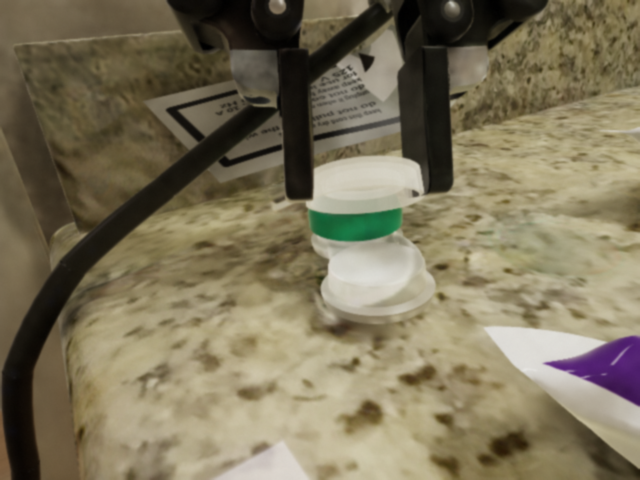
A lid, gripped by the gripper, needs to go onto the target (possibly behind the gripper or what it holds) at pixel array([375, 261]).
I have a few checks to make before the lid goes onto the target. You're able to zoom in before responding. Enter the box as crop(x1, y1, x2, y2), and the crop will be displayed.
crop(290, 140, 490, 340)
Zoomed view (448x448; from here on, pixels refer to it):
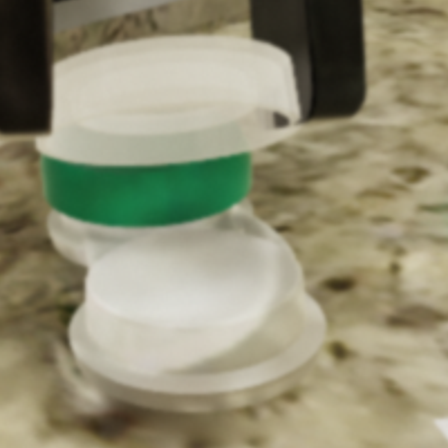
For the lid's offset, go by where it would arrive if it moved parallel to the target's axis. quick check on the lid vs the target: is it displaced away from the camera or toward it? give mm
away from the camera, 3.4 mm
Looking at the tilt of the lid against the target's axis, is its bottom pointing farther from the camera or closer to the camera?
Closer
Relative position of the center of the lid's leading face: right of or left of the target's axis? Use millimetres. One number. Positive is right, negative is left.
-2.3
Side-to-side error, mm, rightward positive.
-2.3 mm
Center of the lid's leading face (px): (167, 138)
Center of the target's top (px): (192, 271)
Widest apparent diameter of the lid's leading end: 267 px
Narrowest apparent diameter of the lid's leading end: 63 px
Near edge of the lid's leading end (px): (161, 103)
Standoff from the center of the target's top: 16.5 mm
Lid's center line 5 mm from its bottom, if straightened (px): (165, 99)
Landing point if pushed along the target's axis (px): (173, 259)
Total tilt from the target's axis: 34 degrees
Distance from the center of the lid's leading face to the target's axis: 4.1 mm
